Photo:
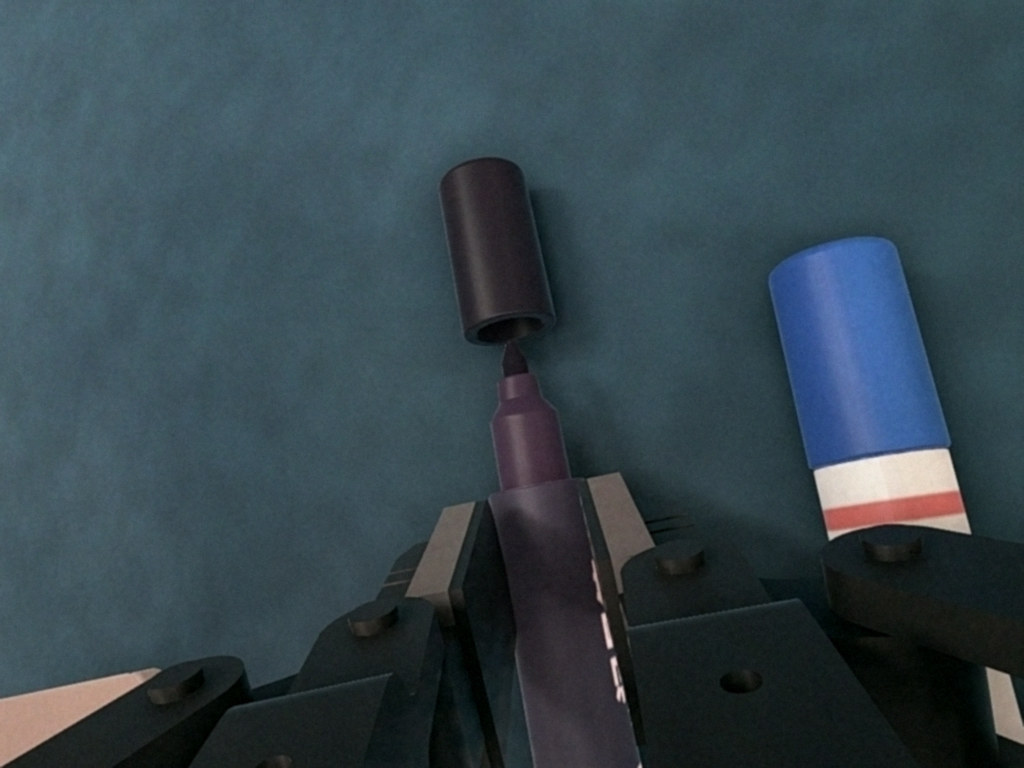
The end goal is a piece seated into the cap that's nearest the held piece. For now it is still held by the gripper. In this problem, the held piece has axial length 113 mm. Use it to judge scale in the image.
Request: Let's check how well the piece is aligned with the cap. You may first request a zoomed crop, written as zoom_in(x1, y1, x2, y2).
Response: zoom_in(400, 260, 660, 520)
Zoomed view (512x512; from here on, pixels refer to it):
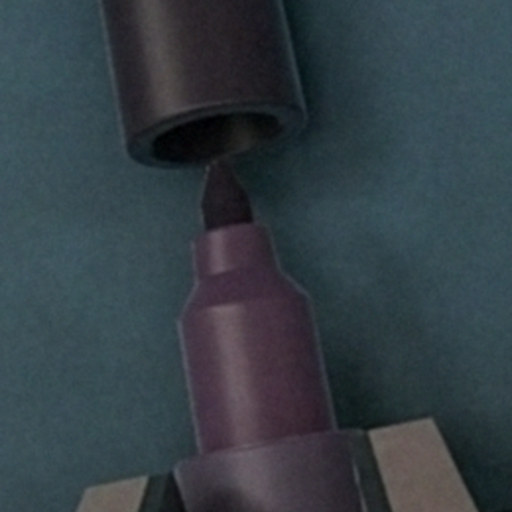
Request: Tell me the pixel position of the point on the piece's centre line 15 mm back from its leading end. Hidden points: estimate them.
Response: (247, 326)
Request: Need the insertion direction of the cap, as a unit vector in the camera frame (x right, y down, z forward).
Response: [-0.18, -0.95, 0.26]
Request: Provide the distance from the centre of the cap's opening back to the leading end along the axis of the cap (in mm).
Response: 5
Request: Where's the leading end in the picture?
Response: (217, 162)
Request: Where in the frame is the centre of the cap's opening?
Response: (216, 138)
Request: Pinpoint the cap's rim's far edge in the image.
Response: (220, 158)
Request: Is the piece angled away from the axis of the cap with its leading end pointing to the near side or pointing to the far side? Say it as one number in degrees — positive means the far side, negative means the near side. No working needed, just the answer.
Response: -4
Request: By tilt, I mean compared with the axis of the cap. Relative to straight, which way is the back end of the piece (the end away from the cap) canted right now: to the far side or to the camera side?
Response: Far side
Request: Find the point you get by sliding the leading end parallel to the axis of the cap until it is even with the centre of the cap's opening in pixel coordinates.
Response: (207, 111)
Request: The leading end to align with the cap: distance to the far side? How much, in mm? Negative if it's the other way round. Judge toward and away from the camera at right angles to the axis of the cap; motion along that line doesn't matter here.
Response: 8
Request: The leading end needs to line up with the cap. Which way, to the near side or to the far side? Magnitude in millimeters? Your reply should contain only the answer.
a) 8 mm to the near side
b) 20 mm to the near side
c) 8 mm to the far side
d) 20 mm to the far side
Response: c
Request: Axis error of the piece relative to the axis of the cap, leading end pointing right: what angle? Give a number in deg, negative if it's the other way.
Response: 1
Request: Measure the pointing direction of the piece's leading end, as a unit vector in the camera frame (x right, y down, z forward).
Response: [-0.17, -0.97, 0.19]
